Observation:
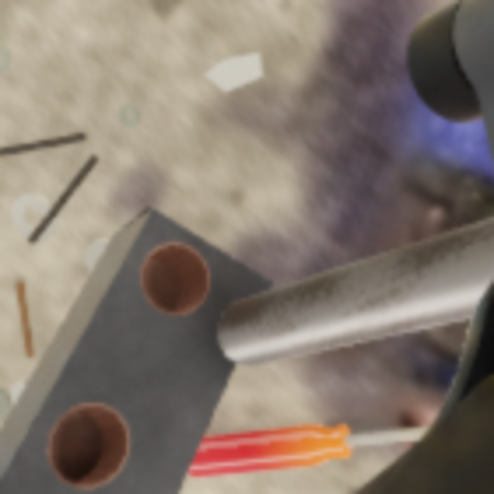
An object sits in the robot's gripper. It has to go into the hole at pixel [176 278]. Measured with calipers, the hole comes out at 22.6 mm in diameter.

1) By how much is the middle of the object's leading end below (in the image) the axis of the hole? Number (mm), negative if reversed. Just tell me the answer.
24.7
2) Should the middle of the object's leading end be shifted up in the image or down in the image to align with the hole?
Up
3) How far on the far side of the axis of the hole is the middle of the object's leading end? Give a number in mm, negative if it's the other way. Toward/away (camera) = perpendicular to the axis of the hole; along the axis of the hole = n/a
9.5
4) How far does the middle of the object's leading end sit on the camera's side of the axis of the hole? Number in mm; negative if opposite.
-9.5
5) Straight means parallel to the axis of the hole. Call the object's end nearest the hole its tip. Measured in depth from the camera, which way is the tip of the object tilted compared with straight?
Toward the camera
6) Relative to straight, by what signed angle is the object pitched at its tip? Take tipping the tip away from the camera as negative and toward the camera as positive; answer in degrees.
+8°
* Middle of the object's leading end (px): (243, 333)
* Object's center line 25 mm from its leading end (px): (289, 320)
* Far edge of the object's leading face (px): (267, 323)
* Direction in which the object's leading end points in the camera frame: [-0.65, 0.29, 0.70]
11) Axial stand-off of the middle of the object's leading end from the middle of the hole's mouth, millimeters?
Unclear from this far: roughly 0 to 19 mm. A closer look would settle it.
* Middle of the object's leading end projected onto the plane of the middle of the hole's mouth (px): (224, 338)
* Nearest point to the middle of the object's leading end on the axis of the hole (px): (193, 270)
